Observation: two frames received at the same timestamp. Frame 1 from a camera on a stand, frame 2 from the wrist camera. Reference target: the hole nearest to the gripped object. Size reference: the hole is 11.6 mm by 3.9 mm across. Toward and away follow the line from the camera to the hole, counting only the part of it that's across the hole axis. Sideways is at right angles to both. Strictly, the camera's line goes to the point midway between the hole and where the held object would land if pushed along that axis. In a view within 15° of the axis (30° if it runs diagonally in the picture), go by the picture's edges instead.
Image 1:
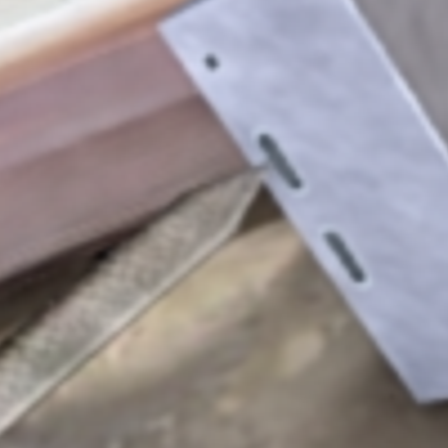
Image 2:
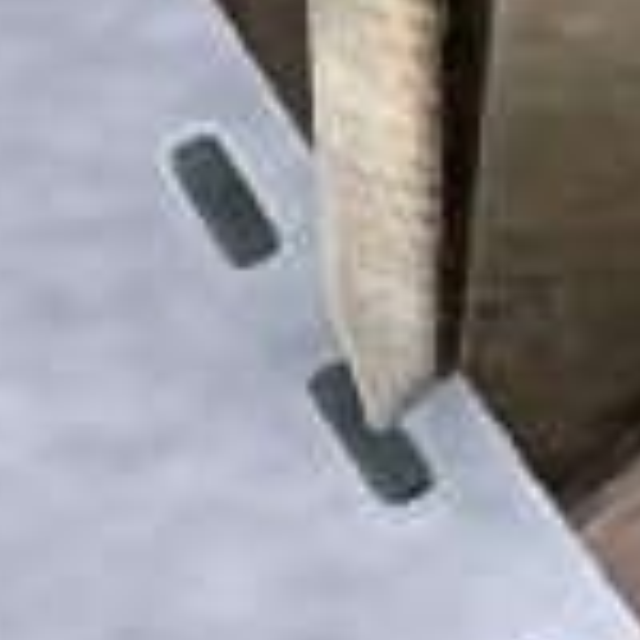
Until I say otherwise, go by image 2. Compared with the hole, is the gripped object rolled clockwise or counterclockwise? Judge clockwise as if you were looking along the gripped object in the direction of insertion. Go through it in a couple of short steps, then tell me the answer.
Across its leading end, its midline runs from [372, 430] to [405, 410]
Matched to the hole, that would run from [369, 427] to [408, 412]
So it's rolled about 12° counterclockwise
=> counterclockwise
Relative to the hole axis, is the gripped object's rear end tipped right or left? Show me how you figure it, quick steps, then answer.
Leading end at [389, 420]
30 mm back along its center line: [397, 171]
If it were straight, that would be at [256, 224]
The difference has a component of 147.7 px right
At about 18.52 px/mm, that's 147.7 / 18.52 = 8.0 mm
Its rear end leans asin(8.0 / 30) = 15° that way, so its leading end points left
=> right
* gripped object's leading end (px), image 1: [267, 166]
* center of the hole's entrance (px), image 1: [280, 162]
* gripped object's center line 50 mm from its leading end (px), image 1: [45, 353]
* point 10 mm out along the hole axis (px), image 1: [247, 196]
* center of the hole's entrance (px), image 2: [370, 431]
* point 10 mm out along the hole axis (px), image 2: [329, 374]
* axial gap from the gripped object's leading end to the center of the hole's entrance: 1.7 mm
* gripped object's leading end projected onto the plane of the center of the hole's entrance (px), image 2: [395, 429]
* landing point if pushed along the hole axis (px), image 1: [272, 160]
